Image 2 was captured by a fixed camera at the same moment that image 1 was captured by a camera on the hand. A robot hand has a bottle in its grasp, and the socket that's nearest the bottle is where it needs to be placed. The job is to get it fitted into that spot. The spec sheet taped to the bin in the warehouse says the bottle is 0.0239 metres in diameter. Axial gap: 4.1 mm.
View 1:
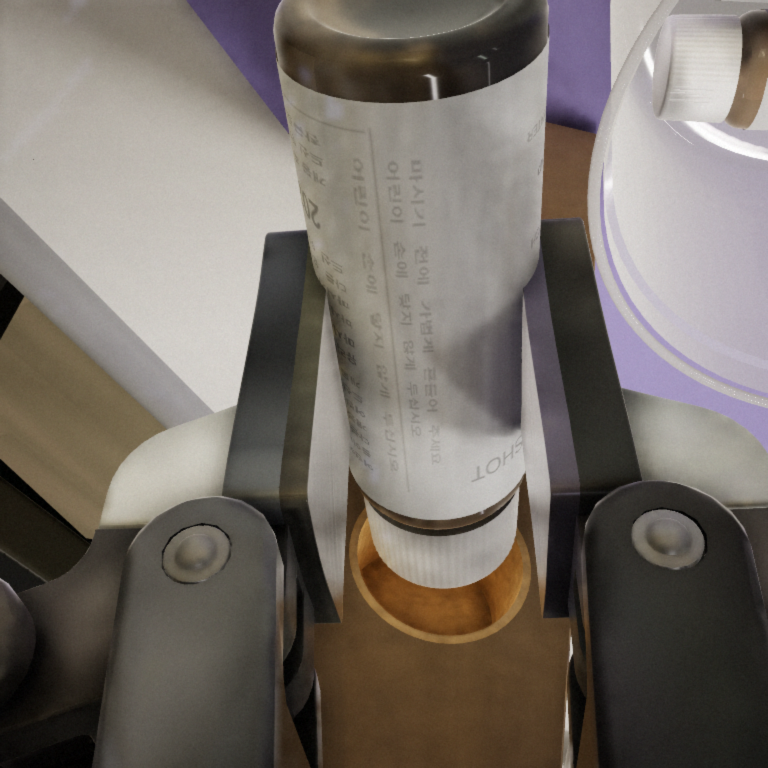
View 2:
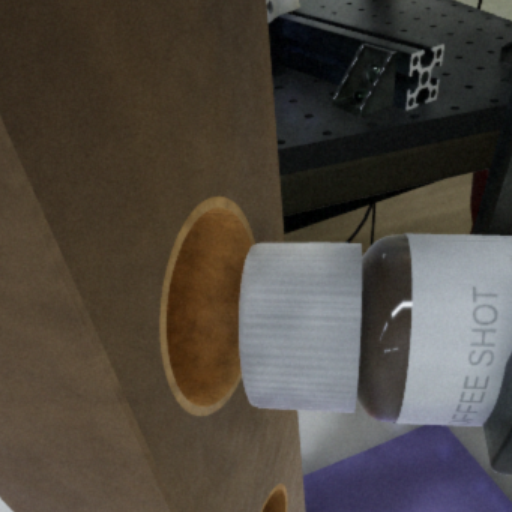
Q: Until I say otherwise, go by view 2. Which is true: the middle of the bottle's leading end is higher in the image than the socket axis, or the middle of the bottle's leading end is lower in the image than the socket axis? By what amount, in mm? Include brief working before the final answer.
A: Leading end at [253, 327], socket at [219, 312]
Gap along the axis ≈ 4.1 mm
Pushed straight in, it lands at [224, 323]
Its miss has a component of 9.8 px down in the image
Scale that way ≈ 7.76 px/mm
Offset = 9.8 / 7.76 = 1.3 mm
=> Lower, 1.3 mm
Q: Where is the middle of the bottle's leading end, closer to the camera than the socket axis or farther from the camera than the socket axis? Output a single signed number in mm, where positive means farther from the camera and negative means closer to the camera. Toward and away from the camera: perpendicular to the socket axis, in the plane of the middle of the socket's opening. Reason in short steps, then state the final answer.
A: View 2: leading end at [253, 327], socket at [219, 312]
View 1: leading end at [443, 528], socket at [440, 556]
Let g be the gap along the axis, d the offset away from view 2's camera, and s the offset downward in view 2
s ≈ 1.3 mm
In view 2 it looks 4.5 mm out along the axis: 0.9 g + 0.43 d = 4.5
In view 1 it looks -1.0 mm across the axis (right is positive): -0.87 d + 0.49 s = -1.0
Solving: g = 4.1 mm, d = 1.9 mm
=> +1.9
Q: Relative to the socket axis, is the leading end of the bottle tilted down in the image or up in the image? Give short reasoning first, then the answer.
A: Leading end at [253, 327]
30 mm back along its center line: [484, 334]
If it were straight, that would be at [490, 366]
The difference has a component of 31.8 px up in the image
At about 8.23 px/mm, that's 31.8 / 8.23 = 3.9 mm
Its tail end leans asin(3.9 / 30) = 7° that way, so its leading end points down in the image
=> Down
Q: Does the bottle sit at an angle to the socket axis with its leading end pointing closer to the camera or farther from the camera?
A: Closer
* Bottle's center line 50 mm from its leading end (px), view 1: [425, 254]
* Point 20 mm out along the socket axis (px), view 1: [469, 479]
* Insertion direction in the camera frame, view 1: [-0.14, 0.65, 0.75]
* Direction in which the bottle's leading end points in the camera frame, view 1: [0.09, 0.70, 0.71]
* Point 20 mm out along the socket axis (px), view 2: [372, 336]
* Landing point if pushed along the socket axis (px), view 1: [438, 542]
